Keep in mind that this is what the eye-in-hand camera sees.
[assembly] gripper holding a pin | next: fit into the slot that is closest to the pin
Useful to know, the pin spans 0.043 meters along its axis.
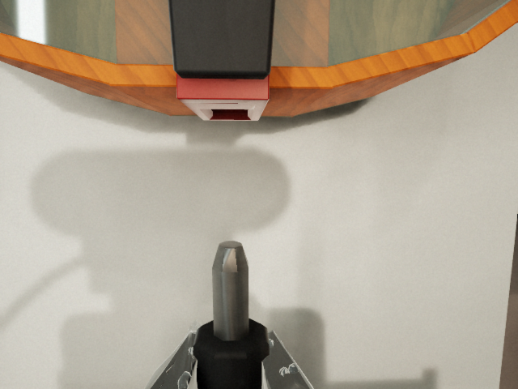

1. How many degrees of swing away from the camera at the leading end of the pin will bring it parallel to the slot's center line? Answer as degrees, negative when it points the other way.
+3.9
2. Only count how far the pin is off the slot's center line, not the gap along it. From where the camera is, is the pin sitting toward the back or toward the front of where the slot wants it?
front
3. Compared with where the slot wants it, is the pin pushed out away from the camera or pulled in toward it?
Pulled in
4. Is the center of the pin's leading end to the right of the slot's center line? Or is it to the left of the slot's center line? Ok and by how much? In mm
right, 0.1 mm
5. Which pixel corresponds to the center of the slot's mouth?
(228, 114)
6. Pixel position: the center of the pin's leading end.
(230, 243)
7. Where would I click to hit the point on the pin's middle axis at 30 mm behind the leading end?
(232, 366)
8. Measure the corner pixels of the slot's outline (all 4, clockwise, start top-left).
(202, 109), (250, 109), (248, 118), (211, 118)
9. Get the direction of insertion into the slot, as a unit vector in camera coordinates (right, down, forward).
[0.00, -0.99, -0.11]
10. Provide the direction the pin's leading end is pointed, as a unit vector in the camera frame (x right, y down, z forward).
[0.00, -0.98, -0.18]
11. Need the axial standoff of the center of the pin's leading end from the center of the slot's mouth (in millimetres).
29.2 mm
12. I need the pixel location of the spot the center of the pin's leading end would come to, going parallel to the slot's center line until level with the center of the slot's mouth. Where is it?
(228, 109)
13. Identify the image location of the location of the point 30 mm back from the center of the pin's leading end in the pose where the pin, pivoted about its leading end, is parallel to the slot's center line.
(231, 371)
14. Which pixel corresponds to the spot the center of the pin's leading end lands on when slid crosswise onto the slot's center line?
(229, 232)
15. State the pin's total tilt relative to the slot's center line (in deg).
3.9°
